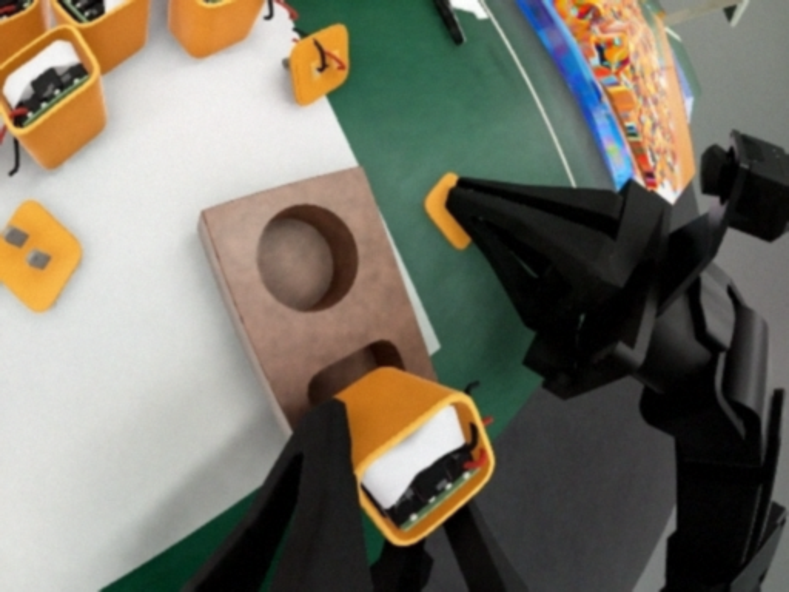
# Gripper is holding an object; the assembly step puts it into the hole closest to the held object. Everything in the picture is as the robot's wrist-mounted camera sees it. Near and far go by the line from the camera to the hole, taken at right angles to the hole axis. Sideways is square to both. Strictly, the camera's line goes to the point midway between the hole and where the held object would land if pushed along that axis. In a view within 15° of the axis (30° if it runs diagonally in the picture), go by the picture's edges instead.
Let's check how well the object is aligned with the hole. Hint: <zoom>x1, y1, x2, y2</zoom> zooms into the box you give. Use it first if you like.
<zoom>220, 170, 580, 530</zoom>
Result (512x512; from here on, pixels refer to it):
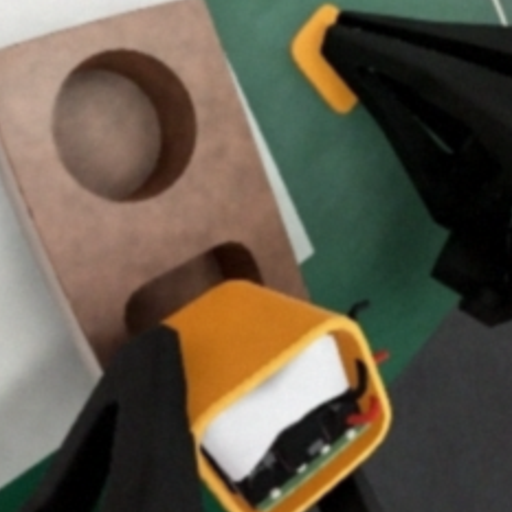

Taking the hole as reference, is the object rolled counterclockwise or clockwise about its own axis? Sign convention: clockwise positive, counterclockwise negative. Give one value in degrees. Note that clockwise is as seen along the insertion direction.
-7

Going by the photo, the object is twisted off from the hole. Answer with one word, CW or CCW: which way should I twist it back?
CW
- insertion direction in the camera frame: [-0.55, 0.04, 0.83]

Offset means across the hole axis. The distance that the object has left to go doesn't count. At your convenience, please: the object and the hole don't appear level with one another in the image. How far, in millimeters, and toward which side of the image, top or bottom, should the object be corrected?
Toward the top, 7.0 mm

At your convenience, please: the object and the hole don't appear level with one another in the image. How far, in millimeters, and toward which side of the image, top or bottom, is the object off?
Toward the bottom, 7.0 mm

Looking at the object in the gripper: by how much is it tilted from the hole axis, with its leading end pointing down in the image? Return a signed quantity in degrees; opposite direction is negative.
-7

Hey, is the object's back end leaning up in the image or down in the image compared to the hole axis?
down
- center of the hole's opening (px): [208, 327]
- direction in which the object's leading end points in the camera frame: [-0.50, -0.07, 0.87]

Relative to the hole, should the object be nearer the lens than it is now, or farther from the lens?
Farther

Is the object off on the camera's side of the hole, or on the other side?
the camera's side
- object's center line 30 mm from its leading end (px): [289, 424]
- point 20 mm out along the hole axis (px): [254, 345]
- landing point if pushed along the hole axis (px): [174, 343]
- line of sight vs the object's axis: 34°

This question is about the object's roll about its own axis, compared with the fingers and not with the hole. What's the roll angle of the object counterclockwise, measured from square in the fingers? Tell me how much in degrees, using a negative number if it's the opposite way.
-29

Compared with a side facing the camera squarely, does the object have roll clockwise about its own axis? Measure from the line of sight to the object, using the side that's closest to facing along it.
yes
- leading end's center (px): [209, 361]
